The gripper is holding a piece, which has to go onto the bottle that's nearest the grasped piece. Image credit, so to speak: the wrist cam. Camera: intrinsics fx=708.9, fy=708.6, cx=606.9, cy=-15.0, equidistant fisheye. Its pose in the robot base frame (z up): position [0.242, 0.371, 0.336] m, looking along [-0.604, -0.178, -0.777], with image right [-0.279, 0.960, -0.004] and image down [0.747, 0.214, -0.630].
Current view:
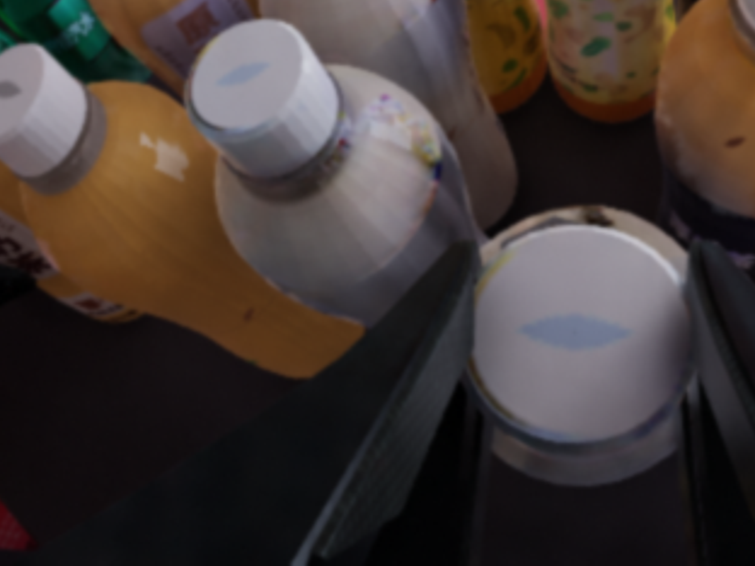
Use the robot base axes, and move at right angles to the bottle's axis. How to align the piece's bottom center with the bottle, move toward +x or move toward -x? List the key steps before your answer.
Move to the right ≈ -3.8 mm, along [-0.28, 0.96, 0.00]
Move toward the bottom of the picture ≈ -13.9 mm, along [0.96, 0.28, 0.00]
x: -3.8 × -0.28 + -13.9 × 0.96 = -12.3 mm
Answer: -x
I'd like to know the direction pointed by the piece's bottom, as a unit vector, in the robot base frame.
[0.05, 0.03, -1.00]
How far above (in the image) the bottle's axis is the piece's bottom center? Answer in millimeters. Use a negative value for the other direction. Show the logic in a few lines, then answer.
Bottom at (582, 362), bottle at (562, 287)
Gap along the axis ≈ 8.8 mm
Pushed straight on, it lands at (584, 370)
Its miss has a component of 82.6 px toward the bottom of the picture
Scale that way ≈ 5.93 px/mm
Offset = 82.6 / 5.93 = 13.9 mm
Answer: -13.9
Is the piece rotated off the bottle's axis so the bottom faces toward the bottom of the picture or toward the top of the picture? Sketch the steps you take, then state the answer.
Bottom at (582, 362)
10 mm back along its center line: (578, 347)
If it were straight, that would be at (579, 351)
The difference has a component of 4.1 px toward the top of the picture
At about 7.17 px/mm, that's 4.1 / 7.17 = 0.6 mm
Its tail end leans asin(0.6 / 10) = 3° that way, so its bottom points toward the bottom of the picture
Answer: Down
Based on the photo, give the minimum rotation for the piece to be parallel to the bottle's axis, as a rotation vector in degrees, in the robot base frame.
[-2, 3, 0]
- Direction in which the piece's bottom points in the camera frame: [0.02, 0.67, 0.74]
